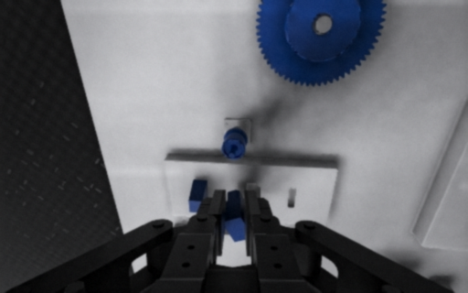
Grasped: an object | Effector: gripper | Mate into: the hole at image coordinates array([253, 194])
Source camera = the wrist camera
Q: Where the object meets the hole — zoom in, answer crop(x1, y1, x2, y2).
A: crop(200, 140, 300, 240)
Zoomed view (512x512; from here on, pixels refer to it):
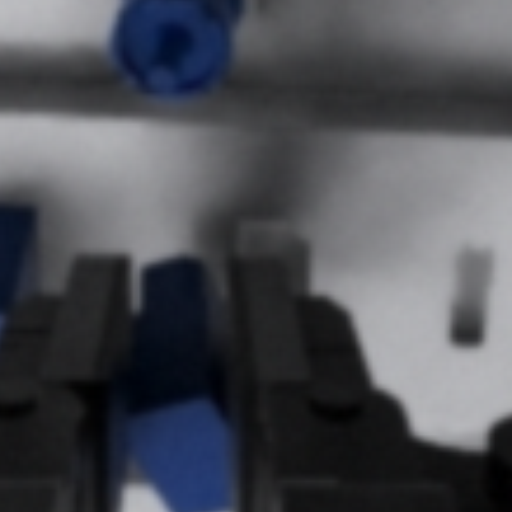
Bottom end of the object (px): (192, 299)
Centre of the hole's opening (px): (272, 280)
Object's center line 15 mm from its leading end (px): (192, 389)
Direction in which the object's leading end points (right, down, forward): [0.01, -0.58, 0.81]
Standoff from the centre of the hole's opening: 6.4 mm
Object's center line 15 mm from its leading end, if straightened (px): (180, 375)
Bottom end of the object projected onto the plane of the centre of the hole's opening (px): (196, 270)
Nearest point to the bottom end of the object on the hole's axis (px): (270, 310)

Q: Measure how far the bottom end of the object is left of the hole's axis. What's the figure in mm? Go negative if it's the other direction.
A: 10.5

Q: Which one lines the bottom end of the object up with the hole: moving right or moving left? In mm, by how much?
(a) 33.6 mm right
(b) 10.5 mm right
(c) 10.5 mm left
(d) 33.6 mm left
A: b

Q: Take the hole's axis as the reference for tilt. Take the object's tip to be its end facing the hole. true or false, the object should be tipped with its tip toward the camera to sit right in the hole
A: false

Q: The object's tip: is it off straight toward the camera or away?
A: Toward, by 8°.

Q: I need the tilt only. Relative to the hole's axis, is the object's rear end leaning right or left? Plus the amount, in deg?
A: 6 degrees right

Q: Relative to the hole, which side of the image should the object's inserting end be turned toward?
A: Right
